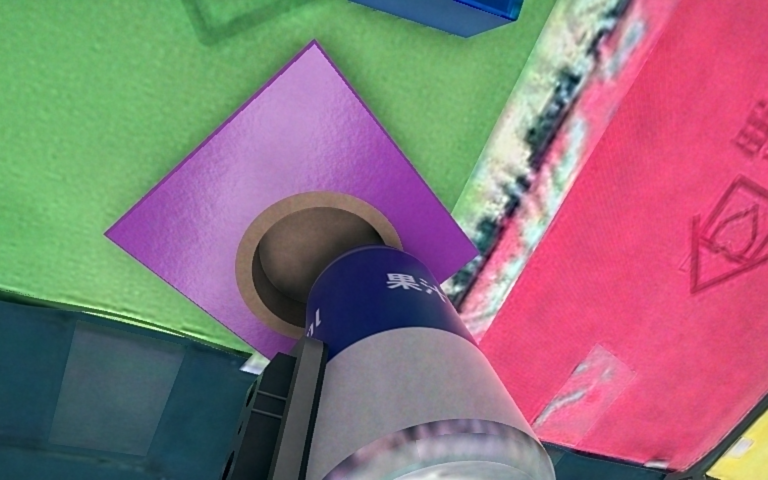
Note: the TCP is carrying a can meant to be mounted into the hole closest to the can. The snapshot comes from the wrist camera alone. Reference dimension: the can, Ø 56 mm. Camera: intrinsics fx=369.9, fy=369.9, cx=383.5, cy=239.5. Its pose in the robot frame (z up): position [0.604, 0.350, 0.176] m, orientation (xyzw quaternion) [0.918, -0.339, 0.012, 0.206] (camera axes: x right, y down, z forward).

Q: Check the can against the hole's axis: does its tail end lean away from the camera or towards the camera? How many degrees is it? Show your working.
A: Leading end at (371, 294)
50 mm back along its center line: (392, 372)
If it were straight, that would be at (391, 373)
The difference has a component of 0.9 px towards the camera
At about 2.43 px/mm, that's 0.9 / 2.43 = 0.4 mm
Its tail end leans asin(0.4 / 50) = 0° that way
Answer: 0°

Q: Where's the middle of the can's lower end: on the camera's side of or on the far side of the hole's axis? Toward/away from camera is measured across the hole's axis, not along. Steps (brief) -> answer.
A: Leading end at (371, 294), hole at (323, 272)
Gap along the axis ≈ 2.3 mm
Pushed straight in, it lands at (370, 292)
Its miss has a component of 27.3 px away from the camera
Scale that way ≈ 2.0 px/mm
Offset = 27.3 / 2.0 = 13.6 mm
Answer: Far side

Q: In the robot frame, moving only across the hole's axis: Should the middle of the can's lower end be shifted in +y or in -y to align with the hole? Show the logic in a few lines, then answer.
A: Move right ≈ -19.2 mm, along [0.84, -0.55, 0.00]
Move away from the camera ≈ -13.7 mm, along [-0.55, -0.84, 0.00]
y: -19.2 × -0.55 + -13.7 × -0.84 = 22.1 mm
Answer: +y

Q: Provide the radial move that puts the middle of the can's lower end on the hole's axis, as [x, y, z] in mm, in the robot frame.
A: [-8.5, 22.0, 0.0]

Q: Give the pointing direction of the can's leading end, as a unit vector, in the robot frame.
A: [-0.01, 0.00, -1.00]

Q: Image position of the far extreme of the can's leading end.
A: (376, 339)

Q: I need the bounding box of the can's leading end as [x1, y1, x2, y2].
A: [315, 244, 424, 340]

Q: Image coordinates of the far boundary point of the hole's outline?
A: (333, 328)

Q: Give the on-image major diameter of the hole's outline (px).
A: 139

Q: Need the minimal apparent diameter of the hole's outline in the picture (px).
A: 122

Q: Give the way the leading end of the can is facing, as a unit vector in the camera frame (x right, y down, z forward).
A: [-0.17, -0.36, 0.92]

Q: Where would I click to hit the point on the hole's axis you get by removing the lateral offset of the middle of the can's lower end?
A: (323, 274)

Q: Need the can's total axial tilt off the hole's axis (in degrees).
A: 1
